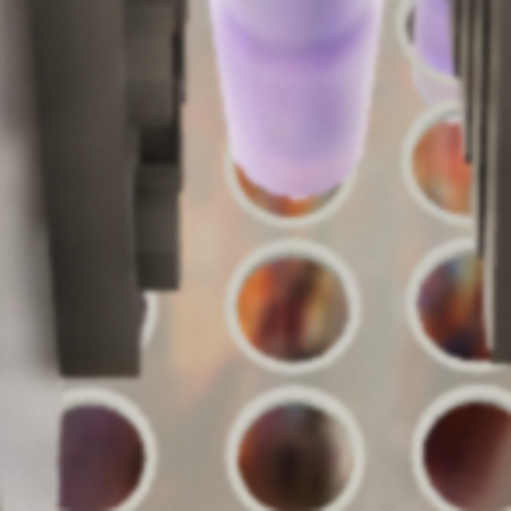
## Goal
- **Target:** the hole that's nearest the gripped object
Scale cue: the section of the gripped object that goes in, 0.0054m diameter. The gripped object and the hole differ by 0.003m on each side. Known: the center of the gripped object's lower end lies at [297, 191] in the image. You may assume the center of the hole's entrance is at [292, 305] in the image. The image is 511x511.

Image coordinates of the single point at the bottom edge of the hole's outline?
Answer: [293, 362]
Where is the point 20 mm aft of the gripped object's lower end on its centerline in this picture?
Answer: [297, 114]
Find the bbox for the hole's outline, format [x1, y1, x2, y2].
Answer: [235, 249, 349, 362]
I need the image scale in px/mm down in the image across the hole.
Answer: 9.8
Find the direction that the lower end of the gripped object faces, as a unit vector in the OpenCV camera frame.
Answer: [0.04, 0.42, 0.91]
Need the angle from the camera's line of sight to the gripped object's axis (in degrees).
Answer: 16
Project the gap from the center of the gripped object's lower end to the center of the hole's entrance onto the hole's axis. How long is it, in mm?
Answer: Can't tell exactly when looking along the axis: roughly 38 to 65 mm. A look from the side would settle it.
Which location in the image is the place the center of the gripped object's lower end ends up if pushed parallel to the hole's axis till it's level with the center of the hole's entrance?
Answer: [297, 345]
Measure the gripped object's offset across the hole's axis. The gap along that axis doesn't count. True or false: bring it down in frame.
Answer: False
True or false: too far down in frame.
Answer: True
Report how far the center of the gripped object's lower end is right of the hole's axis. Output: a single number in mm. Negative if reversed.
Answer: 0.4
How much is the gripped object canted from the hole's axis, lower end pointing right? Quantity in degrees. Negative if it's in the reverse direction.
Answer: 0
